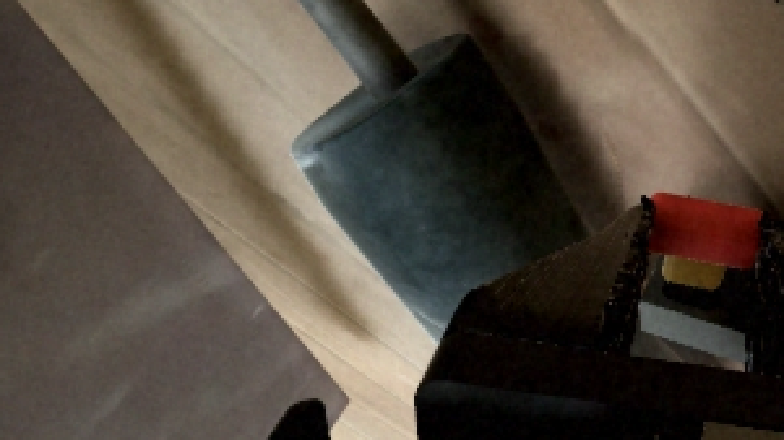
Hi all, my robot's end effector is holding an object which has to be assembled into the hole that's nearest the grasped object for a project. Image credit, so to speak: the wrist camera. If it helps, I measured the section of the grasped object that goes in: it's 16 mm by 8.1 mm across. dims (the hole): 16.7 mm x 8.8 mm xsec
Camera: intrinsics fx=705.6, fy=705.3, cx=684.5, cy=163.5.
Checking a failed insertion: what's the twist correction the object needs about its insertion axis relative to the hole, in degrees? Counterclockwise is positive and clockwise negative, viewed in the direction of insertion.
-11.8°
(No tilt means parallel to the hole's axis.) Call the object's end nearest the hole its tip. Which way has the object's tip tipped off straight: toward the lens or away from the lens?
Away from the lens, by 4.9°.
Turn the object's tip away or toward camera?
toward
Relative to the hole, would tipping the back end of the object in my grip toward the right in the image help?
No
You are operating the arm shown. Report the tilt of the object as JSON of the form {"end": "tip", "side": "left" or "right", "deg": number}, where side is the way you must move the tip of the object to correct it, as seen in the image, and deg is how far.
{"end": "tip", "side": "right", "deg": 5.9}
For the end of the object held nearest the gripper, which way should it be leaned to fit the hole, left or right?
left
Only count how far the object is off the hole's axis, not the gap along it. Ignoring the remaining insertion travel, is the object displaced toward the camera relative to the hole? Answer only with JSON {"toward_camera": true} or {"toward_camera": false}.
{"toward_camera": true}
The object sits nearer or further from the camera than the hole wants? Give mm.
Nearer, 2 mm.
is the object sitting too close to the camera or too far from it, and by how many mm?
too close to the camera, 2 mm
